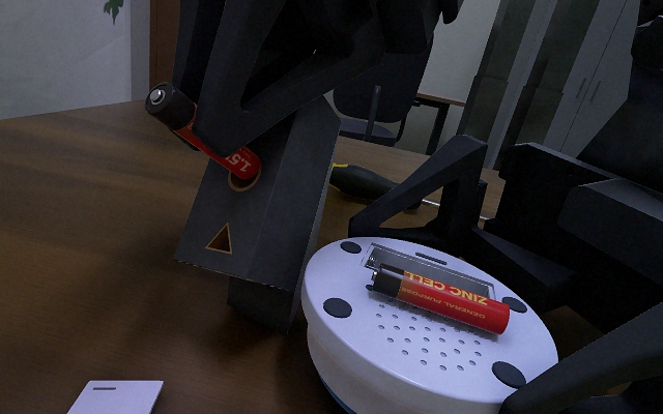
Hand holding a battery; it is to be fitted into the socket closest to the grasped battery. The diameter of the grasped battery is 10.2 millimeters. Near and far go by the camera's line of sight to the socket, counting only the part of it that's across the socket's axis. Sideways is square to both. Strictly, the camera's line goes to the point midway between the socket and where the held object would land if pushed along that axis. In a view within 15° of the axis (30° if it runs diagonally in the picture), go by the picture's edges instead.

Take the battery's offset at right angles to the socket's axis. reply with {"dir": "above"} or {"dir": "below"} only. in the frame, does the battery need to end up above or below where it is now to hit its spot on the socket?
{"dir": "below"}
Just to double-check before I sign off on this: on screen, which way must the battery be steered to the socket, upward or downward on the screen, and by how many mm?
Downward, 2.7 mm
